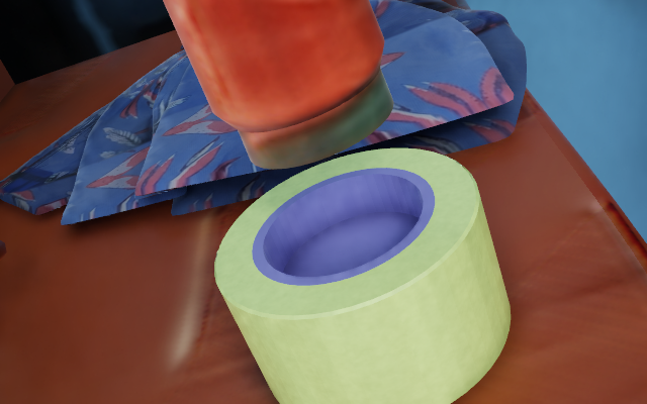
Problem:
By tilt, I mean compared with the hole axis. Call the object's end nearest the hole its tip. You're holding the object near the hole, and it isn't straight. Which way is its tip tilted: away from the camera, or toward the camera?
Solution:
toward

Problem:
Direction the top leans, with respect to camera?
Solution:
Away from the camera.

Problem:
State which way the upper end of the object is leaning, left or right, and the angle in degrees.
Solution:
Left, 2 degrees

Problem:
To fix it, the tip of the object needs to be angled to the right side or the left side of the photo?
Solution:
It needs to be angled to the left side.

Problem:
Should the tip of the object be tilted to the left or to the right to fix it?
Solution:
The tip should be tilted to the left.

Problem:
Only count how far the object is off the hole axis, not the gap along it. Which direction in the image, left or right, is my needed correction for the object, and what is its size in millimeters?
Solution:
Left, 3.1 mm

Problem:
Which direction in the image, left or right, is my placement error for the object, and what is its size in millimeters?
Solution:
Right, 3.1 mm

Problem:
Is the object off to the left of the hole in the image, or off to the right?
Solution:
It's off to the right.

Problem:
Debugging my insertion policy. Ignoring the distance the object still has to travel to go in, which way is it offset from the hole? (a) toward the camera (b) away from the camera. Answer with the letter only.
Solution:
a

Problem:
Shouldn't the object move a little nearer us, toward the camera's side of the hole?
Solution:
No

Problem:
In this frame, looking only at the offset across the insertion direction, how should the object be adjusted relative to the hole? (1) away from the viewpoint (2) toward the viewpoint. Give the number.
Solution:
1
